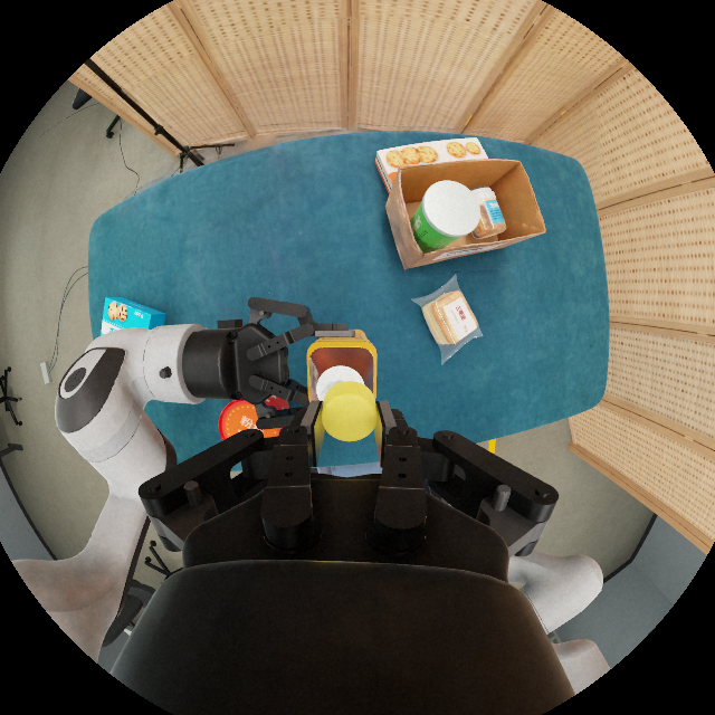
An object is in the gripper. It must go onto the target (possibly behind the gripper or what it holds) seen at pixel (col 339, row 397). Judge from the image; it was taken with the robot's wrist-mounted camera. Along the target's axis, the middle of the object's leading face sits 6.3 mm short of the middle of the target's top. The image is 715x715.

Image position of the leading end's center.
[349, 404]

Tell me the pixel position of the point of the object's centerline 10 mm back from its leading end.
[349, 413]

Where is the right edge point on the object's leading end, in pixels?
[375, 405]

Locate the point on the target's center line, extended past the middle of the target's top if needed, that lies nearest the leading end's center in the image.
[339, 401]

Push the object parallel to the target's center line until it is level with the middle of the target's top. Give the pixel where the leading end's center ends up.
[349, 401]

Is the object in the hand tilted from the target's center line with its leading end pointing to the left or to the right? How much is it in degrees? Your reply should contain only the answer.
1° left

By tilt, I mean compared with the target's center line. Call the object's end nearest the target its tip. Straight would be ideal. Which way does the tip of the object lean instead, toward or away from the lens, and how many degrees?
Toward the lens, 9°

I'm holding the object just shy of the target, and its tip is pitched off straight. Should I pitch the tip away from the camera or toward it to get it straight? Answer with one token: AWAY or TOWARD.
AWAY

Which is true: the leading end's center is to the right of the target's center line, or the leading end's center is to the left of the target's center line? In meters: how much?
0.0059 m right

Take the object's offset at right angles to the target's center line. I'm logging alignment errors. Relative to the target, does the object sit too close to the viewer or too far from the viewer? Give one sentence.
It sits too far from the viewer.

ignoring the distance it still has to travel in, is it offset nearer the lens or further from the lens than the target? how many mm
further from the lens, 2.0 mm
